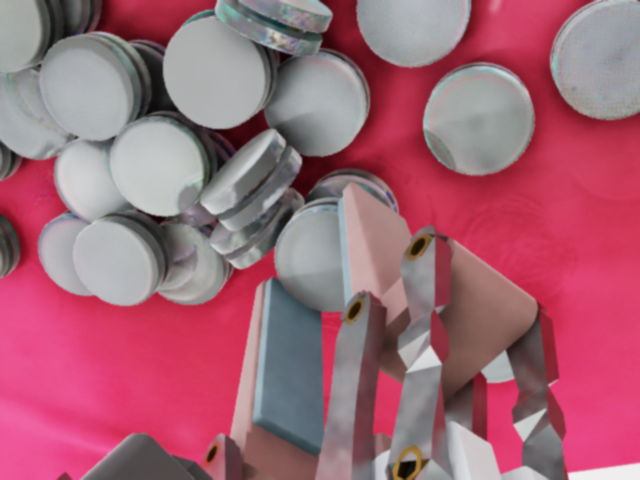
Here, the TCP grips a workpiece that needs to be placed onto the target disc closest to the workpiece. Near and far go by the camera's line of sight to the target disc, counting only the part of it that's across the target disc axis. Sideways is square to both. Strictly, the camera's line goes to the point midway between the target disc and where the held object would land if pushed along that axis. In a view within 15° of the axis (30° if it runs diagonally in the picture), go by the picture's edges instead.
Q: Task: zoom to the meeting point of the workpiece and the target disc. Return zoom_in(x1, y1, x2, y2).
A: zoom_in(250, 150, 440, 340)
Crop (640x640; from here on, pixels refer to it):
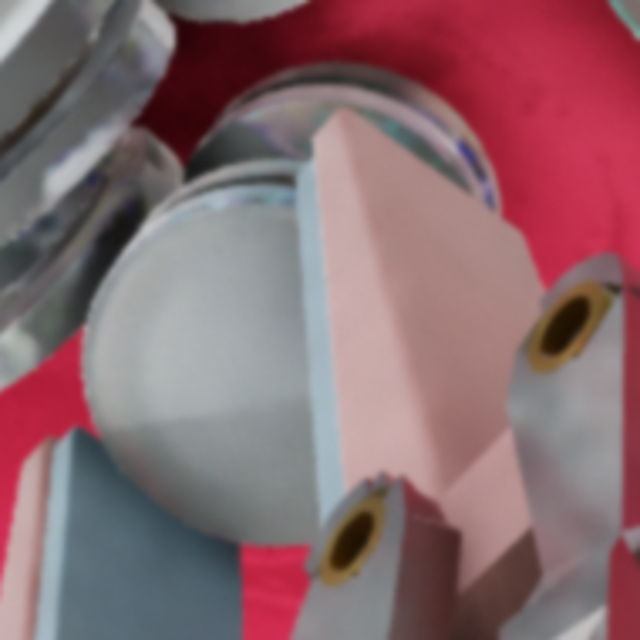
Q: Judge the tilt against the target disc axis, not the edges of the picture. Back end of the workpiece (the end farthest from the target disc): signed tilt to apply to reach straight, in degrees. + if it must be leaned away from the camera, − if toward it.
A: 3°
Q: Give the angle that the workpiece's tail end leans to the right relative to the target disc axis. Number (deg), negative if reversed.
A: 1
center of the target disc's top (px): (322, 257)
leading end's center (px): (287, 328)
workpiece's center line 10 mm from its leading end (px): (268, 368)
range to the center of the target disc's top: 23.2 cm
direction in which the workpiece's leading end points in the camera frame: [0.18, -0.35, 0.92]
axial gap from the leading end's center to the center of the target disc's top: 18.4 mm
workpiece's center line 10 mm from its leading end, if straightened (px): (265, 372)
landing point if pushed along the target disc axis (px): (323, 255)
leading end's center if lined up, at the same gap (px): (286, 330)
